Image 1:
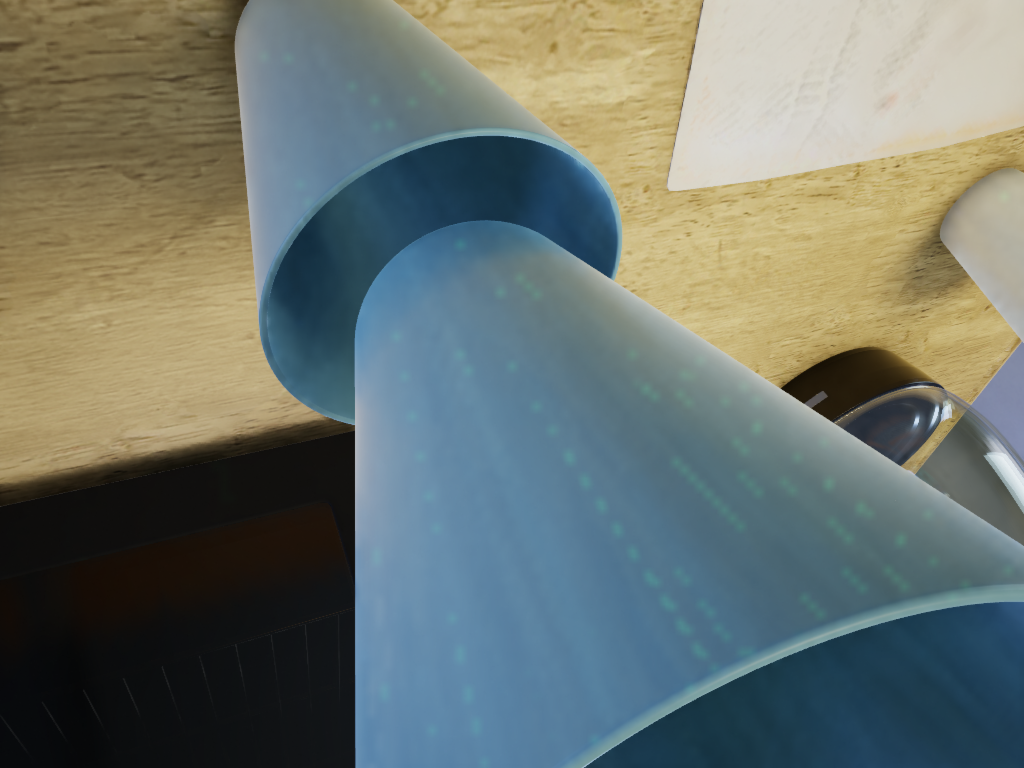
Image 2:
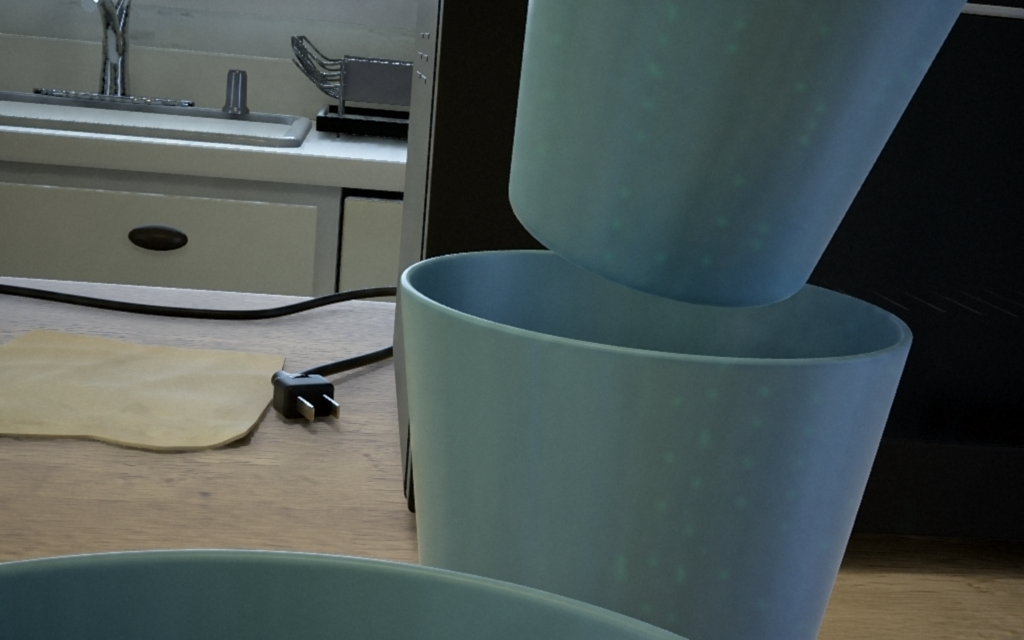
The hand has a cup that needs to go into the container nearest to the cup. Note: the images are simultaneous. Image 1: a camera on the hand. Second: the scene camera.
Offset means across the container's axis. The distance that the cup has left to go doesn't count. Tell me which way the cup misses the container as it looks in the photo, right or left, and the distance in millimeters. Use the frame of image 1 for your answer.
Right, 0.7 millimeters
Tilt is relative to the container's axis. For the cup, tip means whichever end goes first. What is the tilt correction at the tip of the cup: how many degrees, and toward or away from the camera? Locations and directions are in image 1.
17° toward the camera
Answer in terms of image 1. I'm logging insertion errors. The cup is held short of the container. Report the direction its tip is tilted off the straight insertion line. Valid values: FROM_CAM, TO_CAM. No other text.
FROM_CAM
